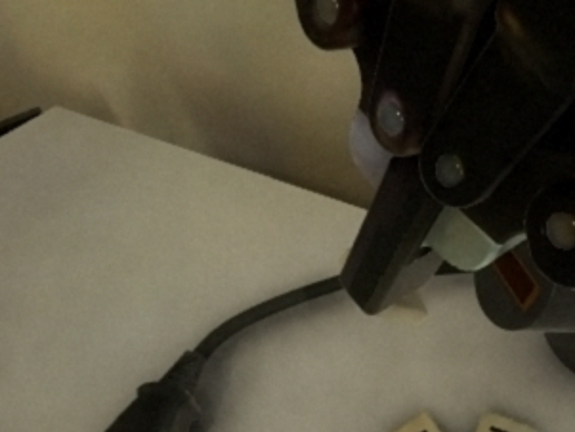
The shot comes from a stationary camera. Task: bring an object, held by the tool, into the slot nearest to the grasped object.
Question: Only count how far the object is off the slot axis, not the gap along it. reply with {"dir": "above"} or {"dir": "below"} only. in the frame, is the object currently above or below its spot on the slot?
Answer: {"dir": "below"}
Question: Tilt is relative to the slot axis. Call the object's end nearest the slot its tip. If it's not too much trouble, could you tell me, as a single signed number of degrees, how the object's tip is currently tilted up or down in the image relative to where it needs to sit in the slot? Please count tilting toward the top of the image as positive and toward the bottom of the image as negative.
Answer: -11°
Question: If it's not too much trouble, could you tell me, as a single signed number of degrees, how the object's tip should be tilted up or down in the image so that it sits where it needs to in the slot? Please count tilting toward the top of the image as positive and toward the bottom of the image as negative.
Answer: +11°
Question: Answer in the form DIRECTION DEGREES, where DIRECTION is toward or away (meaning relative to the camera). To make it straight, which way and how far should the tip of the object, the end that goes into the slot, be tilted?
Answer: toward 9
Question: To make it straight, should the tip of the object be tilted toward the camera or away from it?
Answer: The tip should be tilted 9° toward the camera.
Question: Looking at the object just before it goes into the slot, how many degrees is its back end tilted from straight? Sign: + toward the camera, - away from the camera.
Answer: +9°
